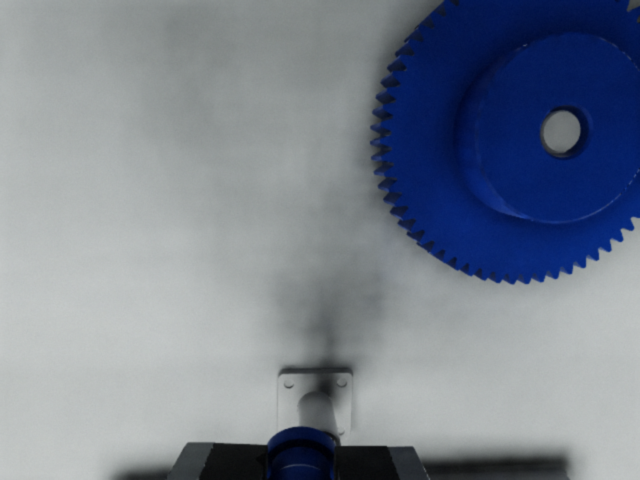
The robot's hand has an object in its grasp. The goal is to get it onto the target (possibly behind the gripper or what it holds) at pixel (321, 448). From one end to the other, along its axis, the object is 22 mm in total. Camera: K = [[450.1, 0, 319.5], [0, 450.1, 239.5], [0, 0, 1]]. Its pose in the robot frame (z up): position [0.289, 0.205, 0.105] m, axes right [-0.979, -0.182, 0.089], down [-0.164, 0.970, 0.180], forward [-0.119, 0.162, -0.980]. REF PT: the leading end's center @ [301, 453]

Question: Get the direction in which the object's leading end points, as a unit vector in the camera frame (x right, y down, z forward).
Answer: [-0.01, -0.35, 0.94]
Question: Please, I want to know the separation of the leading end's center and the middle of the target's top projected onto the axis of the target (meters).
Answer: 0.0014 m
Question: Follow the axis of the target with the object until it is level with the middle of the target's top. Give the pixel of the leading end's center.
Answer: [300, 449]
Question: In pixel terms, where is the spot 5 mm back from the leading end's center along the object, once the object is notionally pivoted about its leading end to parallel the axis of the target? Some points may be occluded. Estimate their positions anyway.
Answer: [302, 470]
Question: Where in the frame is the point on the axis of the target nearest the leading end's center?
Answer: [321, 452]
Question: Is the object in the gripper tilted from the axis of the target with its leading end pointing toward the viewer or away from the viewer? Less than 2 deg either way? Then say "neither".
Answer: Toward
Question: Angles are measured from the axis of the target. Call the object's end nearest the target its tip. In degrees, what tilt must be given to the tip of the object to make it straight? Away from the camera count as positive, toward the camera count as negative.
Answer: +10°
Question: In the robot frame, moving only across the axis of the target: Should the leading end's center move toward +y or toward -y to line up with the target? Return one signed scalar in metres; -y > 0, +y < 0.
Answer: 0.0007
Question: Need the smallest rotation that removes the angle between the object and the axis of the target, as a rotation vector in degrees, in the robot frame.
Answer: [11, -3, 0]
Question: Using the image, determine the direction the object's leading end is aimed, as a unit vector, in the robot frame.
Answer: [-0.04, -0.18, -0.98]
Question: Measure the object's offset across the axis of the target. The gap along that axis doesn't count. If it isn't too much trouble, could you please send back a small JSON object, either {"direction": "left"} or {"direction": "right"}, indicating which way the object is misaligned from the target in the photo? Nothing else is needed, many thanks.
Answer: {"direction": "left"}
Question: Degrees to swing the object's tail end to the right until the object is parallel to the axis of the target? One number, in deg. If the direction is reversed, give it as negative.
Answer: 5
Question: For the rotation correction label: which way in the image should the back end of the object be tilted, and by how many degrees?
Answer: Right, 5°
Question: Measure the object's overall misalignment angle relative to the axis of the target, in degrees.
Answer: 11 deg
